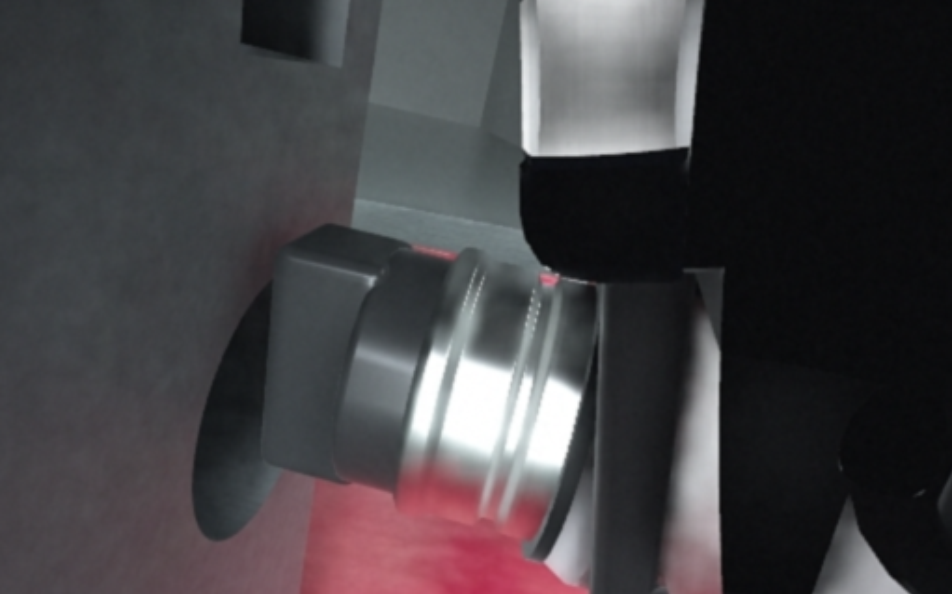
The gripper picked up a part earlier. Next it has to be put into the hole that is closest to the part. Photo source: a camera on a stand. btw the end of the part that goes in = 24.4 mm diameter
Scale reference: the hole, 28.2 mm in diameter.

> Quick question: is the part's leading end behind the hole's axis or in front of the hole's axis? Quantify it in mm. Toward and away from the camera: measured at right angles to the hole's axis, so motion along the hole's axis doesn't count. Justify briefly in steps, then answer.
Leading end at [288, 341], hole at [268, 403]
Gap along the axis ≈ 2.3 mm
Pushed straight in, it lands at [265, 334]
Its miss has a component of 23.0 px toward the viewer
Scale that way ≈ 3.64 px/mm
Offset = 23.0 / 3.64 = 6.3 mm
Answer: 6.3 mm in front

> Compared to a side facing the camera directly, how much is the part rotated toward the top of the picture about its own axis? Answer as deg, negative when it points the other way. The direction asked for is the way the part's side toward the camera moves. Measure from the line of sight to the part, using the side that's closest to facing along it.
-27
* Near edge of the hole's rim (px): [207, 396]
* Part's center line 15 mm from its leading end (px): [445, 381]
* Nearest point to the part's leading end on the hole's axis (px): [290, 409]
